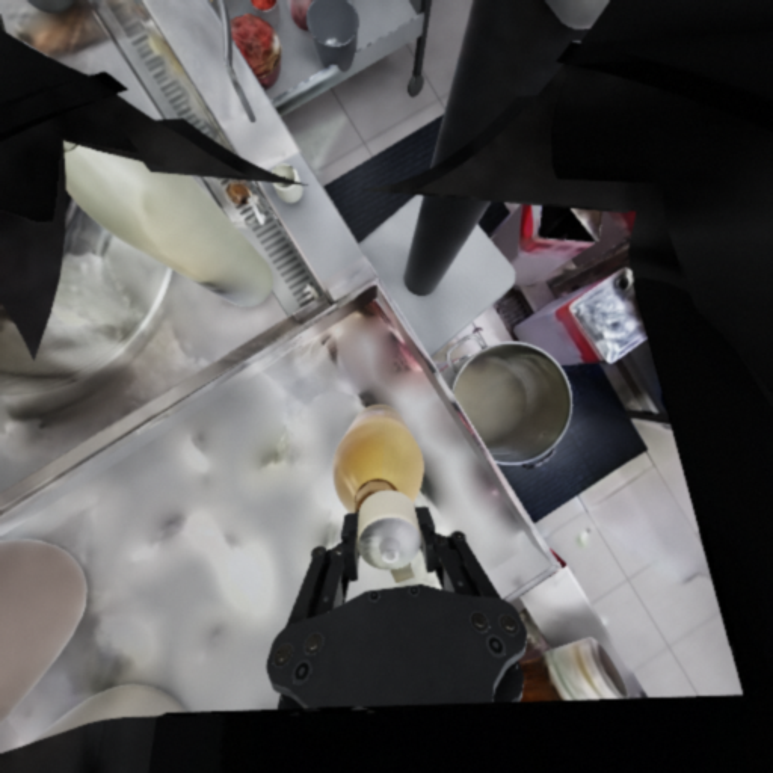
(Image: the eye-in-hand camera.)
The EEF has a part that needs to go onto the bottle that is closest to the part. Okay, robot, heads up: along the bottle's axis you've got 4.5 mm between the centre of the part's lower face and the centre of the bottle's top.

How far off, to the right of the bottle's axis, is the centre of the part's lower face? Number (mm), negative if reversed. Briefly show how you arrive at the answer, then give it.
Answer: Leading end at [387, 514], bottle at [377, 511]
Gap along the axis ≈ 4.5 mm
Pushed straight on, it lands at [386, 510]
Its miss has a component of 9.9 px right
Scale that way ≈ 1.51 px/mm
Offset = 9.9 / 1.51 = 6.6 mm
So: 6.6
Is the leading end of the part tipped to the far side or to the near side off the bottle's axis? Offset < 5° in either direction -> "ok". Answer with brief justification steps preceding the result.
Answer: If it were straight, the part would be seen about 28° from end-on
It's seen about 39° from end-on
Its tail end leans 39 - 28 = 11° to the far side, so its leading end points to the near side
So: Near side
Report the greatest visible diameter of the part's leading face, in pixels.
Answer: 57 px
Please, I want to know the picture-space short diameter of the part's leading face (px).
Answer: 49 px
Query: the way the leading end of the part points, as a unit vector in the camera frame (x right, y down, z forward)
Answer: [-0.05, -0.21, 0.98]
